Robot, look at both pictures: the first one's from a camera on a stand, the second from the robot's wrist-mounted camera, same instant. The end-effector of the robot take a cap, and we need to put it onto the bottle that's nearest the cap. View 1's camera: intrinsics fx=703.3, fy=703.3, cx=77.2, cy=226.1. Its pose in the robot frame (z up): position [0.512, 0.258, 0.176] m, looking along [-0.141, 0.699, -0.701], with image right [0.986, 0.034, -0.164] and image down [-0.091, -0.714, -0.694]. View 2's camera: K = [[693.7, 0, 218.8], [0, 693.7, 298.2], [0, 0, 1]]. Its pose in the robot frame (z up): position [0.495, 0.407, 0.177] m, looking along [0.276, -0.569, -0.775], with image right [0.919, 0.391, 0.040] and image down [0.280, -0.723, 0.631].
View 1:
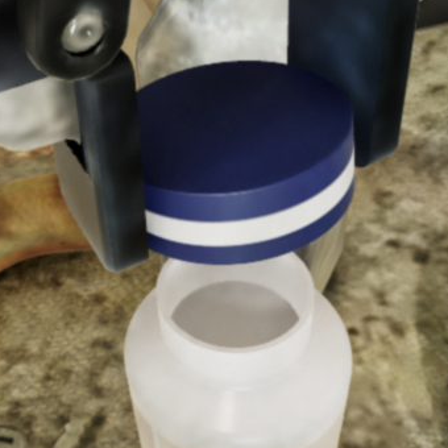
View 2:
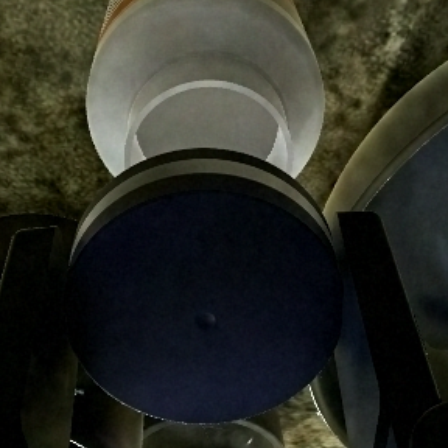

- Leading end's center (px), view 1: (228, 185)
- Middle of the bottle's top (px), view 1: (233, 288)
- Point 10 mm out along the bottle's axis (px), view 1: (232, 255)
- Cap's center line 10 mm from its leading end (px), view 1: (224, 136)
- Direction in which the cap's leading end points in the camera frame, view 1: [0.21, 0.76, 0.62]
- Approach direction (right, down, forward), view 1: [0.16, 0.69, 0.70]
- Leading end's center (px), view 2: (203, 271)
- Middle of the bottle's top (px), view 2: (209, 162)
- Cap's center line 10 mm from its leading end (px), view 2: (204, 307)
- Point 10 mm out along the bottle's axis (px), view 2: (210, 189)
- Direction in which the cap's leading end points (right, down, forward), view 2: [-0.04, -0.54, 0.84]
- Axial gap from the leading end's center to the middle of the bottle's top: 31 mm
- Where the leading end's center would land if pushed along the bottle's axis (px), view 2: (199, 172)
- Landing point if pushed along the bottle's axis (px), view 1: (230, 298)
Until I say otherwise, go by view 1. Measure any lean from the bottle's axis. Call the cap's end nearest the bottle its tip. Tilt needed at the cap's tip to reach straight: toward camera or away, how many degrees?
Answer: Away, 5°
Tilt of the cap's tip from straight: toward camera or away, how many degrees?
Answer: Toward, 5°
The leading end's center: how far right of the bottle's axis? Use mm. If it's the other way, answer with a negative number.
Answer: -1
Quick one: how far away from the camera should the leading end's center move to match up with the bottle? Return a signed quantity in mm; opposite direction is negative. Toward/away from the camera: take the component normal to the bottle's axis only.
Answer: 3
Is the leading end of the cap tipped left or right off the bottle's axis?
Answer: Right
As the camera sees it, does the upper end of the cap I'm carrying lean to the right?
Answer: No
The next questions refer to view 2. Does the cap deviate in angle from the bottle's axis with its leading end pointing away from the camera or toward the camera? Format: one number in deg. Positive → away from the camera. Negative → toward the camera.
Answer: 6
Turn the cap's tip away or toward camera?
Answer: toward
